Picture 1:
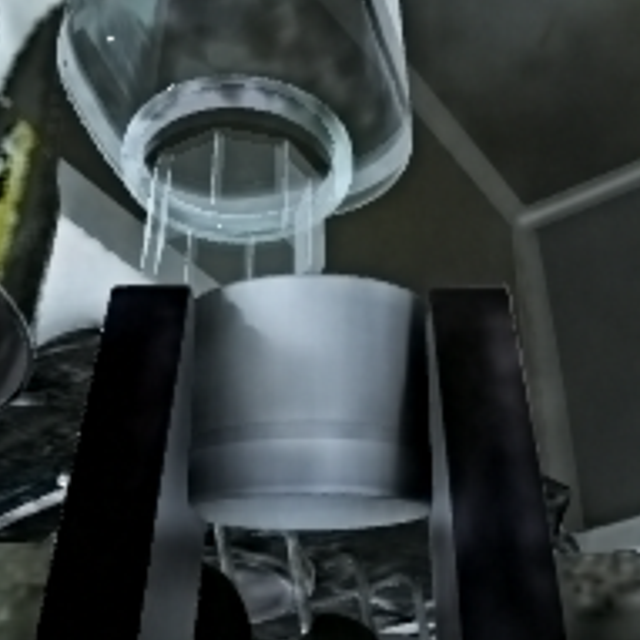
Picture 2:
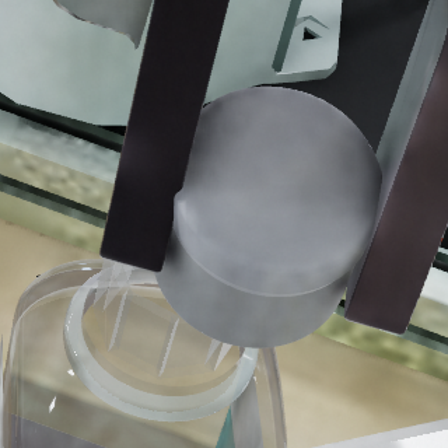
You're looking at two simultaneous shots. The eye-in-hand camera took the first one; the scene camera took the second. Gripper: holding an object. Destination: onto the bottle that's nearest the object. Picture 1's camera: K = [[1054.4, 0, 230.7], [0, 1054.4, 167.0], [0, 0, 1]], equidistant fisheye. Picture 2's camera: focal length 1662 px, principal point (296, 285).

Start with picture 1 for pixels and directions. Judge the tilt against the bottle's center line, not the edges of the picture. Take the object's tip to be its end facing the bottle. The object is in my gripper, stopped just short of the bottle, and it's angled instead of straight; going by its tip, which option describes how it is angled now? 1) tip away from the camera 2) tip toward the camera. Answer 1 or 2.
2
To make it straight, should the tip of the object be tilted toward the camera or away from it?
The tip should be tilted 15° away from the camera.
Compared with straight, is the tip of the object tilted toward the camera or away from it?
The tip is tilted 15° toward the camera.
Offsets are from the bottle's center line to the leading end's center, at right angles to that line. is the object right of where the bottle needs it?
yes
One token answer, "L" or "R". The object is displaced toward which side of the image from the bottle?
R
